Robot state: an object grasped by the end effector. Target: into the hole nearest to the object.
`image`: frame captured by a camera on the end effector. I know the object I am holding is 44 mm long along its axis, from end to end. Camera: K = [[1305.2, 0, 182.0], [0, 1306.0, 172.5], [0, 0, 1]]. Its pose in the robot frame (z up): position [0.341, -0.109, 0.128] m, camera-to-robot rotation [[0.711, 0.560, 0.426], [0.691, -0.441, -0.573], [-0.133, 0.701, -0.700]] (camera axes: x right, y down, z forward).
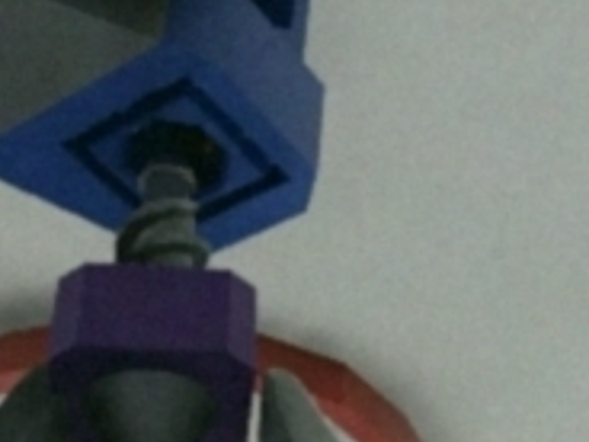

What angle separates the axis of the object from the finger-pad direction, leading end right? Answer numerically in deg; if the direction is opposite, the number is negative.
2

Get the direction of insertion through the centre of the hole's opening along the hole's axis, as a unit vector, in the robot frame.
[0.00, 0.00, -1.00]

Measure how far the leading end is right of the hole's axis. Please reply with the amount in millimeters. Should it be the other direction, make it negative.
-1

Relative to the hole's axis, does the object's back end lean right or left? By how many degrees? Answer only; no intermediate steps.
right, 5°

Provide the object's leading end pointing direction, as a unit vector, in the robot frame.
[-0.09, -0.03, -1.00]

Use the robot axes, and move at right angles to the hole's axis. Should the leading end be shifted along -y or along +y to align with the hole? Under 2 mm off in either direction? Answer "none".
none

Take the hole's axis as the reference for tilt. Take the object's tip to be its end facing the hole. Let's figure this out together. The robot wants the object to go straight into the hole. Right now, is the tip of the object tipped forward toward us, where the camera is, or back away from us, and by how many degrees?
Forward toward us, 2 degrees.

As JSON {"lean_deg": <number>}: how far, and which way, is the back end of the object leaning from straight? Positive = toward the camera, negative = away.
{"lean_deg": -2}

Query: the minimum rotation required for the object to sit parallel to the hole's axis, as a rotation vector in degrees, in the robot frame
[2, -5, 0]

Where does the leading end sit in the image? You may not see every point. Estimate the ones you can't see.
(168, 167)

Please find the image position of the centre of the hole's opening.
(173, 162)

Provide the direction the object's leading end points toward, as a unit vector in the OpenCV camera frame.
[0.05, -0.74, 0.68]

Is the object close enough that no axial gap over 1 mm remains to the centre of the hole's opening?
yes

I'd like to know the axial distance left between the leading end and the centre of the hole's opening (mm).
0 mm

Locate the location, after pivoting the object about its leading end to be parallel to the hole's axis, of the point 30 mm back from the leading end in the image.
(128, 366)

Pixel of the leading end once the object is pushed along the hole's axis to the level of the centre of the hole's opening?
(168, 164)
